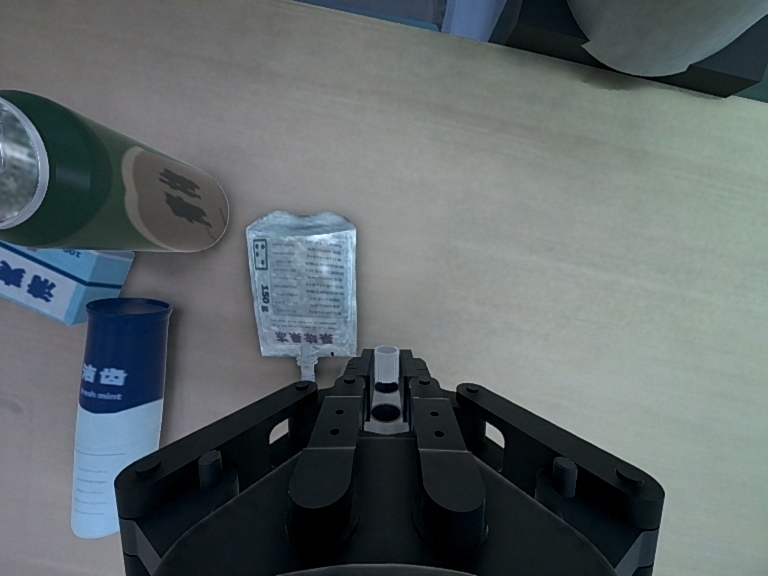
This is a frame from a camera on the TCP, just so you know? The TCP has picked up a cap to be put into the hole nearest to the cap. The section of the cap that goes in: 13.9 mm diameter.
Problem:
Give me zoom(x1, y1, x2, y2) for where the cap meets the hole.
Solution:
zoom(310, 340, 440, 470)
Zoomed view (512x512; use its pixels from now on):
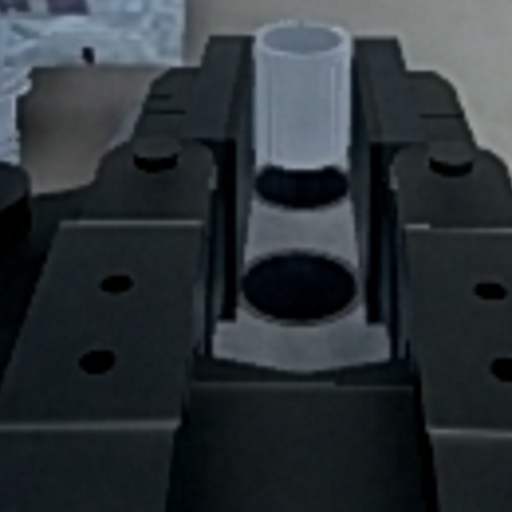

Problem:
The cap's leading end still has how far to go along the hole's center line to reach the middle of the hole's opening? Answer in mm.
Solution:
22.9 mm

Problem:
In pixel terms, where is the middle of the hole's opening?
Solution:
[298, 285]

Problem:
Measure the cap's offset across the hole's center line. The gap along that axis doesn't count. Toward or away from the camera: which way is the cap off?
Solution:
Toward the camera

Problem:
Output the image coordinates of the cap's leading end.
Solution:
[300, 151]

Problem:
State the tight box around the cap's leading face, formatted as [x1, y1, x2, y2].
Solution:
[252, 130, 348, 174]

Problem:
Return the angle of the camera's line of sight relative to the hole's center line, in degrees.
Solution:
58 deg

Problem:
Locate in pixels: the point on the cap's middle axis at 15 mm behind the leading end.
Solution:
[301, 52]

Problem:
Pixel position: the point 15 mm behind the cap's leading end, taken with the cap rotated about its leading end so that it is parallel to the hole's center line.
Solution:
[301, 52]

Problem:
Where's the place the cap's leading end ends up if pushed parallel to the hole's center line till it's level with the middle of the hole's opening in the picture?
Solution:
[299, 299]

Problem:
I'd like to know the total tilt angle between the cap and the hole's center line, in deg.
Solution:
0 deg
